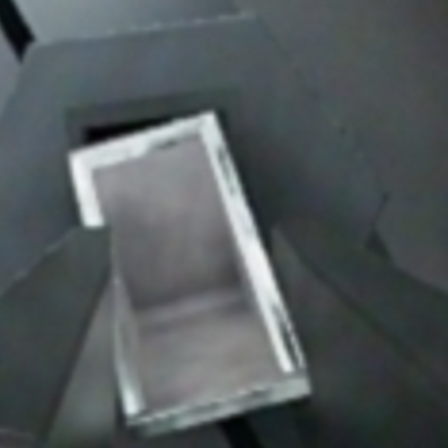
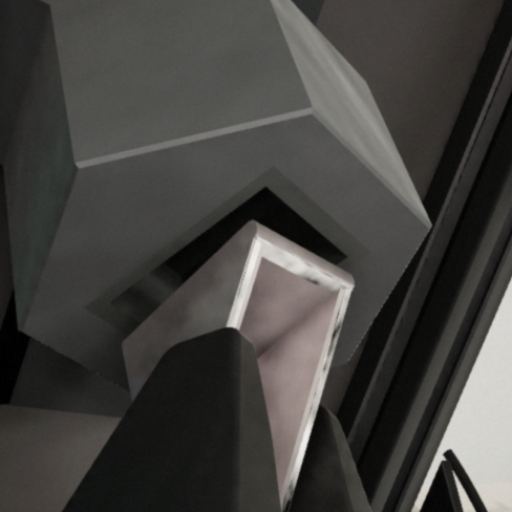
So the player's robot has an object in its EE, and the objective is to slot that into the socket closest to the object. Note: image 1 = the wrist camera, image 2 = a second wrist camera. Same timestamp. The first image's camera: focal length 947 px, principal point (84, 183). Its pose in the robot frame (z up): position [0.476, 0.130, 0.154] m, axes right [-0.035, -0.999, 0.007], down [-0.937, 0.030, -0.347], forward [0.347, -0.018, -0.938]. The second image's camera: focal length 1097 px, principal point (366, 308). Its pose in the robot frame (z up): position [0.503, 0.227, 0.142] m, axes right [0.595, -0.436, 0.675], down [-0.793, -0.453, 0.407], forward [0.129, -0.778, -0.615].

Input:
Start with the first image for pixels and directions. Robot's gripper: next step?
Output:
Roll the object 9° clockwise, as seen from its back end. Then push it straight in.
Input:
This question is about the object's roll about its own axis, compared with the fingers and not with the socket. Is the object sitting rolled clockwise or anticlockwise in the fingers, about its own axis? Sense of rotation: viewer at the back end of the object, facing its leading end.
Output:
anticlockwise
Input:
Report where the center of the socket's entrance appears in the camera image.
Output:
(166, 221)
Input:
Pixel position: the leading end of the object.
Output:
(168, 231)
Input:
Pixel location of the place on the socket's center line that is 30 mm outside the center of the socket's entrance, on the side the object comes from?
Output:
(180, 279)
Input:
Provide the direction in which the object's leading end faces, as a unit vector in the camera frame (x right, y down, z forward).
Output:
[0.03, -0.15, 0.99]
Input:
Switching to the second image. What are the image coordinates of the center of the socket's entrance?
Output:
(230, 279)
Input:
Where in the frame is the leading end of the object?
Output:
(236, 306)
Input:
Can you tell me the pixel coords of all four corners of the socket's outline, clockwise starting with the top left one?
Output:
(108, 302), (265, 186), (348, 256), (200, 360)
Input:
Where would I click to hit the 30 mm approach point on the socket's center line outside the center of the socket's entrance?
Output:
(277, 450)
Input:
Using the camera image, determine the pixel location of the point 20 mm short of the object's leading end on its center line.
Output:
(268, 420)
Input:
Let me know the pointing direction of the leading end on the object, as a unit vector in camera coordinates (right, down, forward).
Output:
[-0.28, -0.72, 0.64]
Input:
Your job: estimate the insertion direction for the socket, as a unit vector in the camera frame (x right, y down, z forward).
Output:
[-0.27, -0.72, 0.64]
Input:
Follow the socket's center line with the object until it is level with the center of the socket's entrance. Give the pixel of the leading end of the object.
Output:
(229, 280)
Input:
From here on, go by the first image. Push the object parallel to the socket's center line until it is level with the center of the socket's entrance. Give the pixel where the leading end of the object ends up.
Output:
(166, 223)
